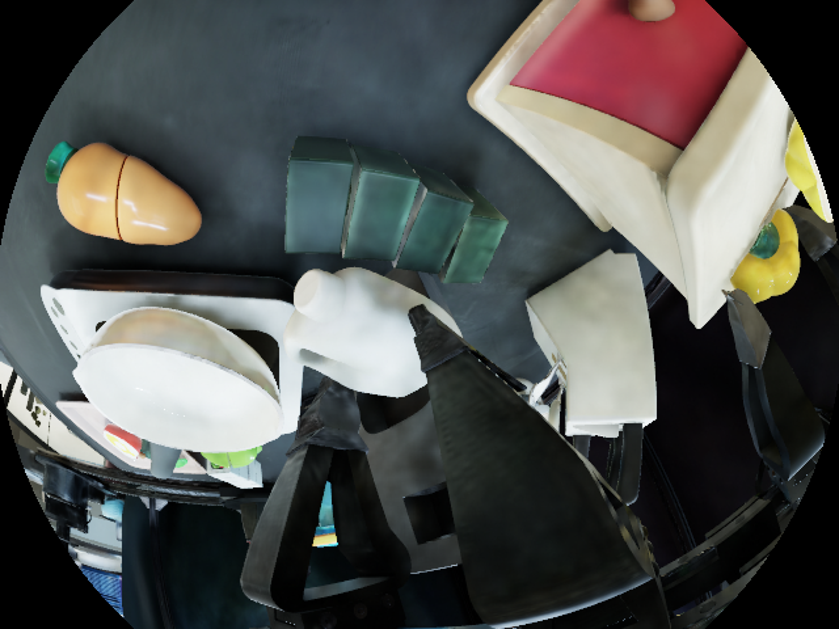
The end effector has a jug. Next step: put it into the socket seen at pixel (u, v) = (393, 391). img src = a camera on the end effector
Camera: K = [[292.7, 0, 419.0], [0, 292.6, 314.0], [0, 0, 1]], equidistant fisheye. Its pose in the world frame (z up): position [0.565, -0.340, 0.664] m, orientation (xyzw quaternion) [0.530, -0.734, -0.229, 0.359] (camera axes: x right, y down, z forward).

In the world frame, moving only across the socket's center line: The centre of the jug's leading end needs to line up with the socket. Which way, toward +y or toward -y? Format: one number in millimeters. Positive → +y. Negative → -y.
18.5
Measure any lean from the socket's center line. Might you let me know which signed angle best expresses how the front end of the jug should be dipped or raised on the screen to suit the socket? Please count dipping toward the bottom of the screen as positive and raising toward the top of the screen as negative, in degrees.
+6°
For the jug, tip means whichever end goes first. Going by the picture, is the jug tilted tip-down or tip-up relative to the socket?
tip-up
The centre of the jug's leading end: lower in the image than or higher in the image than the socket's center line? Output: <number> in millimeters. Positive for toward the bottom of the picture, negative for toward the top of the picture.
-20.0
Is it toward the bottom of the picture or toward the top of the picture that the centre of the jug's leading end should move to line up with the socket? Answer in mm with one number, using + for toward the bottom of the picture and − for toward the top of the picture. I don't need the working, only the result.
20.0
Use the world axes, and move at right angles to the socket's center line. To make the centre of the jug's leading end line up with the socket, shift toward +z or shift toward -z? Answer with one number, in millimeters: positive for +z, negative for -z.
7.0
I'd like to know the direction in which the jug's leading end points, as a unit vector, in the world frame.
[-0.90, -0.39, -0.18]
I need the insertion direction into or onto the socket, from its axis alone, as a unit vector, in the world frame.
[-0.91, -0.41, 0.00]
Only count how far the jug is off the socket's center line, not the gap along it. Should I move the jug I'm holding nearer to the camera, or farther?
I should move it farther.
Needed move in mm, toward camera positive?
-7.8 mm
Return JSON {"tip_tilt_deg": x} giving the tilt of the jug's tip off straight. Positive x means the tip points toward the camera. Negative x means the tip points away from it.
{"tip_tilt_deg": -9}
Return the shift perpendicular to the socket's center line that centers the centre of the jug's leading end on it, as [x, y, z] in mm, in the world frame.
[-8.4, 18.5, 7.0]
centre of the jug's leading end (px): (419, 354)
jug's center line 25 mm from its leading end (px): (386, 342)
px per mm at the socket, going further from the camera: 1.7
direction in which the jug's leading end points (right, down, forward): [0.48, 0.29, 0.83]
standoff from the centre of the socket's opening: 3.4 mm
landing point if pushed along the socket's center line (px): (423, 357)
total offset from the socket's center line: 21.5 mm
